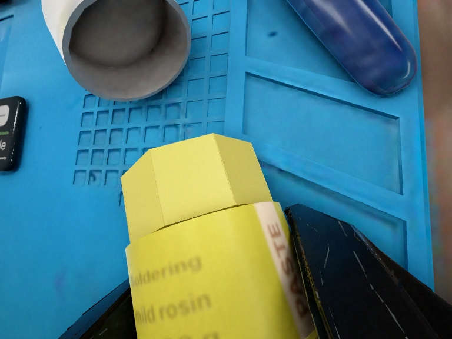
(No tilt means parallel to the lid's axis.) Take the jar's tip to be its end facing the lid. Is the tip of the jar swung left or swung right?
It's swung right.
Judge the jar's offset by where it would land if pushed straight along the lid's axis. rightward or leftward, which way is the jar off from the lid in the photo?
leftward
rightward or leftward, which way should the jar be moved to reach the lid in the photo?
rightward
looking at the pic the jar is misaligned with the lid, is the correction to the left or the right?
to the right
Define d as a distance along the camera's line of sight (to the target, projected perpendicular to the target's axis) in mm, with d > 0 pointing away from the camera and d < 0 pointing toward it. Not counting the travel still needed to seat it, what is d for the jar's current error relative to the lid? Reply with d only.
2
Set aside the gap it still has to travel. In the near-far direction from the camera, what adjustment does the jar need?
Move it nearer the camera.
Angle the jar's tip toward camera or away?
toward
